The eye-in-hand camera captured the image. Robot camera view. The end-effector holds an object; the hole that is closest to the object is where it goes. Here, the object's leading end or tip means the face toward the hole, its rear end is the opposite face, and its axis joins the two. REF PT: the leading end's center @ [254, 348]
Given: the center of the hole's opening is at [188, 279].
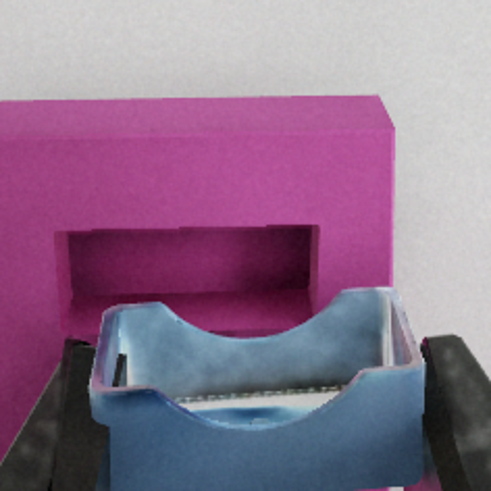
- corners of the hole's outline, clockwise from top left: [53, 230], [319, 224], [319, 327], [58, 335]
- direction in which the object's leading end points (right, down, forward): [-0.09, -0.21, 0.97]
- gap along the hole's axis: 17 mm
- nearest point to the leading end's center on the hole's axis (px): [184, 359]
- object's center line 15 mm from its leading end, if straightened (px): [260, 440]
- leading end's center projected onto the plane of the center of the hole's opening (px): [249, 270]

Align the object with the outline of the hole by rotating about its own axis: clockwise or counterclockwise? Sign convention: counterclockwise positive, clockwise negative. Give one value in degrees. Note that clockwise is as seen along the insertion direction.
-2.4

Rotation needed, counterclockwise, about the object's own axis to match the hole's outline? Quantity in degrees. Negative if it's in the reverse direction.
-2.4

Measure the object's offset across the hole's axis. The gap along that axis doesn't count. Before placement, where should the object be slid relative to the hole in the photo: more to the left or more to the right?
It should be slid more to the left.

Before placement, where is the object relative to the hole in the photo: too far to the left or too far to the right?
It's too far to the right.

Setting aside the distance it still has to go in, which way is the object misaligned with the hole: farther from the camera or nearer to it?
Nearer
